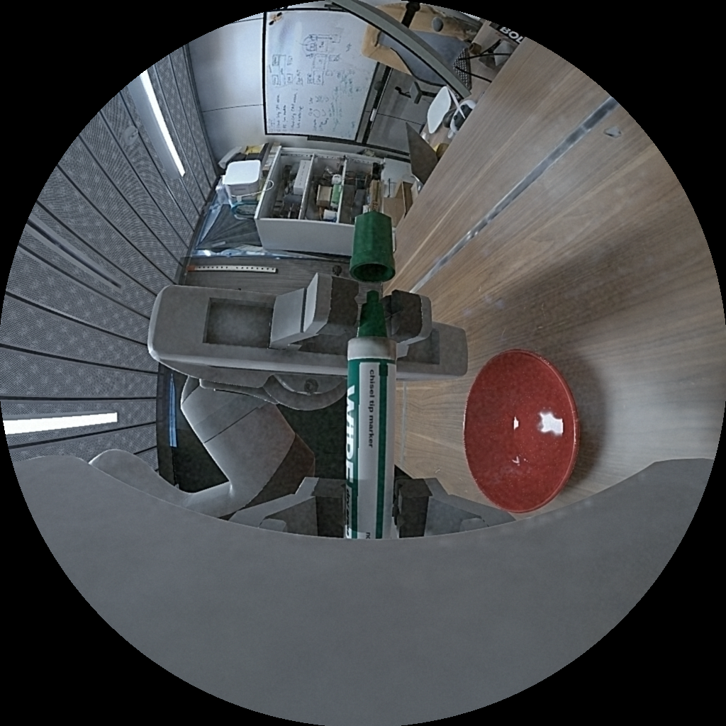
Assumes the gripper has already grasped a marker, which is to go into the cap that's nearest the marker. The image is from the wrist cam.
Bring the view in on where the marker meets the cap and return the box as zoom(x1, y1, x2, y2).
zoom(300, 200, 450, 350)
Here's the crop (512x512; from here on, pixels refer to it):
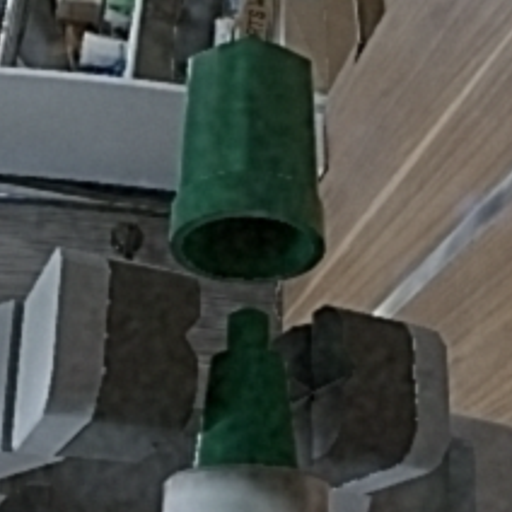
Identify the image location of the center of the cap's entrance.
(247, 249)
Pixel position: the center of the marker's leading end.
(248, 300)
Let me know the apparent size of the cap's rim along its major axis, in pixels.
132
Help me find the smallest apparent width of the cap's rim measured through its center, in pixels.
63
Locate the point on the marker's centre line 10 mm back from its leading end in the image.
(247, 388)
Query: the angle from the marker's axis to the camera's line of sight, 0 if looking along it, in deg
66
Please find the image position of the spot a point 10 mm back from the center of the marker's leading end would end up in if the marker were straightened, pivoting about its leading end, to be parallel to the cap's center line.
(246, 387)
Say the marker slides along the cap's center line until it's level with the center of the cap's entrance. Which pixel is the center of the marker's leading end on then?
(249, 239)
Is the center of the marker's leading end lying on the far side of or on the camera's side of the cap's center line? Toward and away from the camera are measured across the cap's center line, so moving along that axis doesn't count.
camera's side
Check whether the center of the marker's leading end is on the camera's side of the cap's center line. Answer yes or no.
yes
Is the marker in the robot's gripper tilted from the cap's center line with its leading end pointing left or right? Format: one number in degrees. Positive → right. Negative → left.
-1
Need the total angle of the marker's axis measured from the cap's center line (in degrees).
2
